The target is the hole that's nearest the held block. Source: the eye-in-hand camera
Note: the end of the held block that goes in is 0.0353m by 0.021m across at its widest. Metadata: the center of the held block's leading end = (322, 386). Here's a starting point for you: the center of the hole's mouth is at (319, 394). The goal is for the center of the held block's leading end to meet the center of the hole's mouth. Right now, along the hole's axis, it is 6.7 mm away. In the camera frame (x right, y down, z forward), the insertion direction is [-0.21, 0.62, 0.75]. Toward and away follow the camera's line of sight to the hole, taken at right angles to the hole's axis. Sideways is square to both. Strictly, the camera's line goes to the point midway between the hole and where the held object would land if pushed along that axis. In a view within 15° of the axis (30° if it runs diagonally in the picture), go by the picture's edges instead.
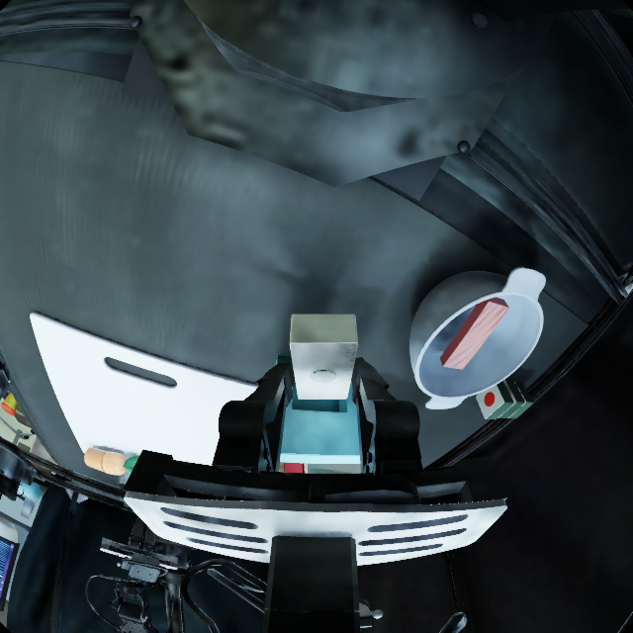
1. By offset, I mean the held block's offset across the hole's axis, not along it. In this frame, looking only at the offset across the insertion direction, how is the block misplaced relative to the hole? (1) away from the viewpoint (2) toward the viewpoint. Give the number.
1
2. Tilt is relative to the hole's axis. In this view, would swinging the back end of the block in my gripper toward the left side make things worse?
Yes
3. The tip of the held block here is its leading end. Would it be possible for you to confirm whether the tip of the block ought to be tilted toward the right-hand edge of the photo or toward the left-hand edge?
It ought to be tilted toward the left-hand edge.
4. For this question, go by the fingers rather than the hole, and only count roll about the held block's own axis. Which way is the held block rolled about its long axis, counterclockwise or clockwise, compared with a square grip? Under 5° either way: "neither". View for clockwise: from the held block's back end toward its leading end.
neither
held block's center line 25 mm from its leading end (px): (323, 369)
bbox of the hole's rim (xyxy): [291, 376, 347, 412]
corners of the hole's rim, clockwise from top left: (292, 376), (345, 380), (347, 412), (291, 409)
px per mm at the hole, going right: 1.3
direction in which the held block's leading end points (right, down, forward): [0.00, 0.65, 0.76]
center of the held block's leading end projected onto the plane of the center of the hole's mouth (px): (320, 390)
